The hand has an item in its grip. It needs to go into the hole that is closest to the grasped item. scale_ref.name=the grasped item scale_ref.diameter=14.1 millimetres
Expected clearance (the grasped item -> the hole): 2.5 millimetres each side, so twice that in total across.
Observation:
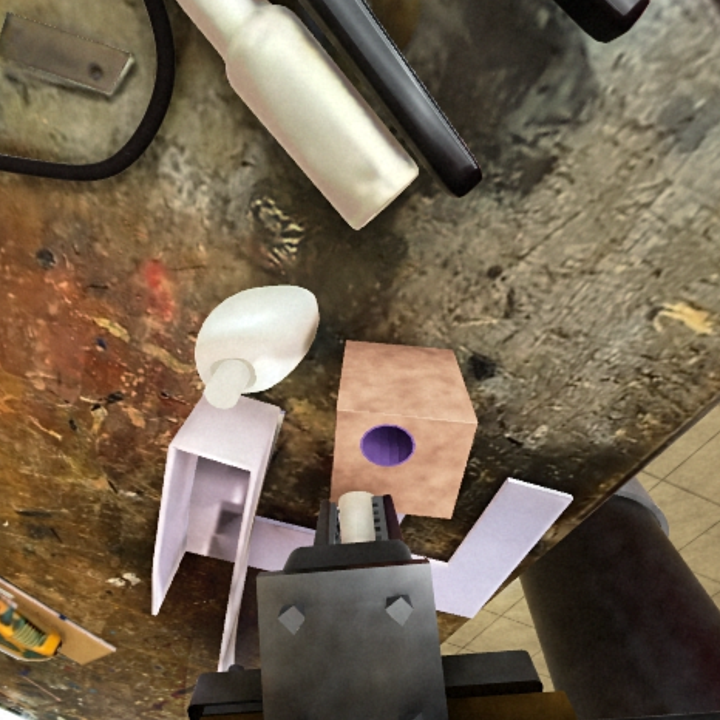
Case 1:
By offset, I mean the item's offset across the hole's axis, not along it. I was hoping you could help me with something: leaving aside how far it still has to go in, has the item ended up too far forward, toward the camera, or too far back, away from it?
back

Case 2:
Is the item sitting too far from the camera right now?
Yes

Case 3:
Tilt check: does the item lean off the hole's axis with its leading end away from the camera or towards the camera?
Towards

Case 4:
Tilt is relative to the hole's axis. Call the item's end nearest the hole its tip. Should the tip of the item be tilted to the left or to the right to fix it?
The tip should be tilted to the right.

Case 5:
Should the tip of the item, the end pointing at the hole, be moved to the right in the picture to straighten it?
Yes
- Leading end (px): (357, 500)
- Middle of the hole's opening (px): (387, 446)
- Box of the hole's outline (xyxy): [362, 426, 412, 464]
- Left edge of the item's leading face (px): (338, 501)
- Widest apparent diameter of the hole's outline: 50 px
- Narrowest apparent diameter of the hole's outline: 38 px
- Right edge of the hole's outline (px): (413, 446)
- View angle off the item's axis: 63°
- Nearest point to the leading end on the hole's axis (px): (388, 468)
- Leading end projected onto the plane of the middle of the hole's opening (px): (358, 477)
